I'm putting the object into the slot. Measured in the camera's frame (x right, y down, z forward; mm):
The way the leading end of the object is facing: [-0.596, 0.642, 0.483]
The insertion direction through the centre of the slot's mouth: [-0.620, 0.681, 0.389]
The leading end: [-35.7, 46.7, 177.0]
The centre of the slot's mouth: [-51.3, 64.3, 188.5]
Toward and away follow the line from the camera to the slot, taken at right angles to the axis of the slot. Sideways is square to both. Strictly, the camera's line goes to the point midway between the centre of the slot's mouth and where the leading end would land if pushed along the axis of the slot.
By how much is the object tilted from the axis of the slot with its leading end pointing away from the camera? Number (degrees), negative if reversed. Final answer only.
+6
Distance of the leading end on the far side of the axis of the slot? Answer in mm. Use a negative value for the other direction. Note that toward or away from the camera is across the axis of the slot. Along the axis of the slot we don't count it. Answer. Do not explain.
-2
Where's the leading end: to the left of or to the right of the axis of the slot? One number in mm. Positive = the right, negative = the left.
0
